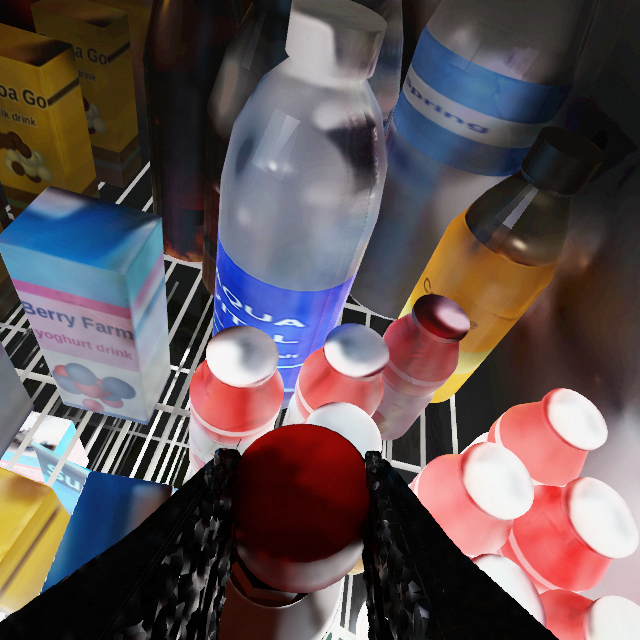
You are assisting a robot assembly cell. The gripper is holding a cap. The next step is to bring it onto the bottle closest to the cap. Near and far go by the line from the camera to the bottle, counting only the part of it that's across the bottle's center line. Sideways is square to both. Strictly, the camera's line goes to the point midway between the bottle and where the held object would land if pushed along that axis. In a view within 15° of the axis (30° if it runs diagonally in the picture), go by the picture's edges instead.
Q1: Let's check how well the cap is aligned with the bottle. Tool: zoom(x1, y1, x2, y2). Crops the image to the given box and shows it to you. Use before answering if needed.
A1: zoom(190, 420, 410, 640)
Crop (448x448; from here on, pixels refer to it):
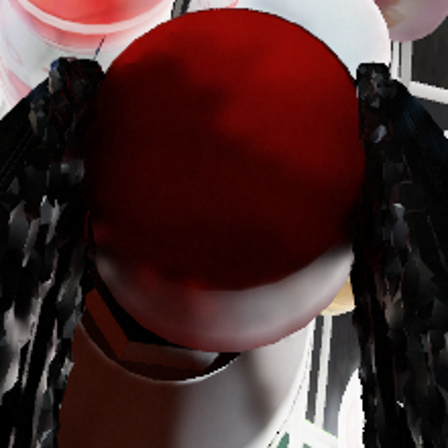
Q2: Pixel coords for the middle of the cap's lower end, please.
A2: (227, 194)
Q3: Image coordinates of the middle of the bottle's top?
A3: (188, 227)
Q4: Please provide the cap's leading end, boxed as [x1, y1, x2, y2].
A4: [86, 67, 366, 352]
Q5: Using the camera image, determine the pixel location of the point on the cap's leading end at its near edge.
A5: (150, 332)
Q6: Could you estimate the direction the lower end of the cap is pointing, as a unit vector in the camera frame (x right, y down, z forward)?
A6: [-0.03, 0.71, 0.71]
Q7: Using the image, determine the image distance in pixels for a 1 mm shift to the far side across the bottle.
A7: 9.3
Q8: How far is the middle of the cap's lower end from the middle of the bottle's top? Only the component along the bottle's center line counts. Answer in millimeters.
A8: 5.2 mm
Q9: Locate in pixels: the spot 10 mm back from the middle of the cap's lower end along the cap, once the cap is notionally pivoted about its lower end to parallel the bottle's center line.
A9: (245, 163)
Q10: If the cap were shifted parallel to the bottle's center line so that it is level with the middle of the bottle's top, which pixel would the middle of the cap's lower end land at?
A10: (218, 208)
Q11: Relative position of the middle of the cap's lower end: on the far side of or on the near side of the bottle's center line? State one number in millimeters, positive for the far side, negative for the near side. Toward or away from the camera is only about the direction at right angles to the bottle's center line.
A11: +3.6
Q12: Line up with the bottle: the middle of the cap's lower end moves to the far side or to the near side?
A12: Near side
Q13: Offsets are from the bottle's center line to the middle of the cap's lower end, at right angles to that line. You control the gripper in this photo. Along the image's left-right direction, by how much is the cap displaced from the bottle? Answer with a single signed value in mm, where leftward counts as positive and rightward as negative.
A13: -1.8 mm
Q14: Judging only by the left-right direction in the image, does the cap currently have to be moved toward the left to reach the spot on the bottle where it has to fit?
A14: Yes
